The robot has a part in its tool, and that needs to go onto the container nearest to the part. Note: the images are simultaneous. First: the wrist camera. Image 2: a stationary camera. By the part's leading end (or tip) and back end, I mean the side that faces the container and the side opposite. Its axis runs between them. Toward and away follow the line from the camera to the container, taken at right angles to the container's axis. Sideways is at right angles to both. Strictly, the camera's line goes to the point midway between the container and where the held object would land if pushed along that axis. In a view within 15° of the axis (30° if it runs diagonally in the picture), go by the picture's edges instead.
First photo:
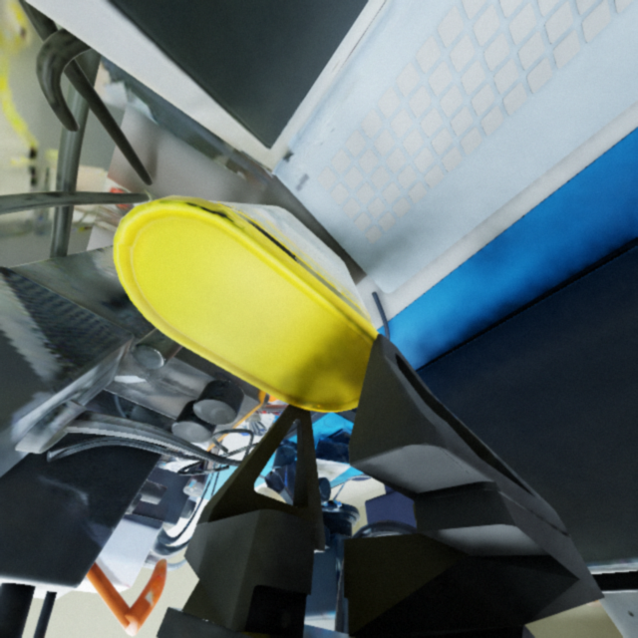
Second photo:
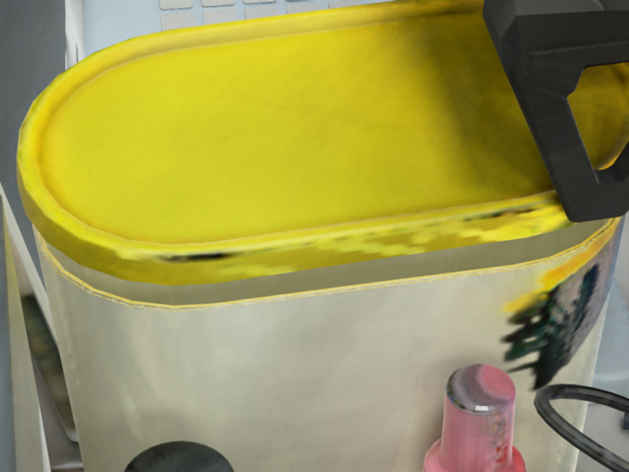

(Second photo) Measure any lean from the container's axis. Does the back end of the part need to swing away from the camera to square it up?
Yes
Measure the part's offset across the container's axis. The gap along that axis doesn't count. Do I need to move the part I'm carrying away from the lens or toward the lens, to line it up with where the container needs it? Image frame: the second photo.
I need to move it away from the lens.
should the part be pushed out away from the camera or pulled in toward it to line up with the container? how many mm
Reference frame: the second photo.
pushed out away from the camera, 1 mm
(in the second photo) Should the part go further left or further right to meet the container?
left
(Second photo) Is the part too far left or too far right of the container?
right
